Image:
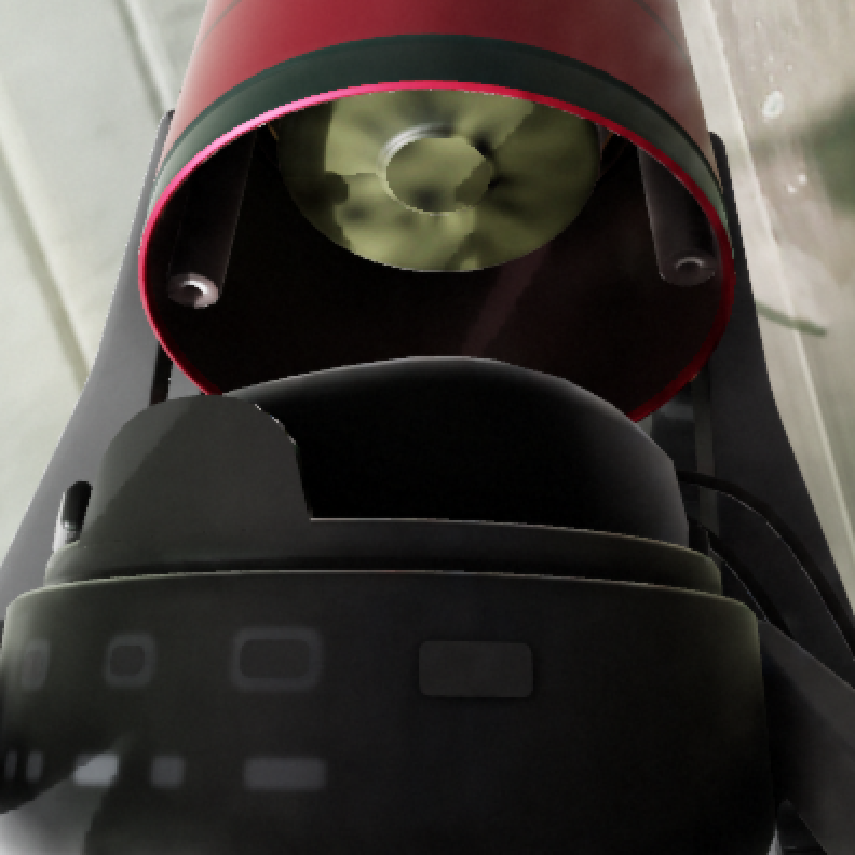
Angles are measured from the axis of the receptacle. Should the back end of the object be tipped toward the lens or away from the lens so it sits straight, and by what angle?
Toward the lens, 20°
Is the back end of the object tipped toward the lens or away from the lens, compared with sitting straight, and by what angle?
Away from the lens, 20°
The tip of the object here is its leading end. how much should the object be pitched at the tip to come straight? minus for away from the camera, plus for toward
-20°
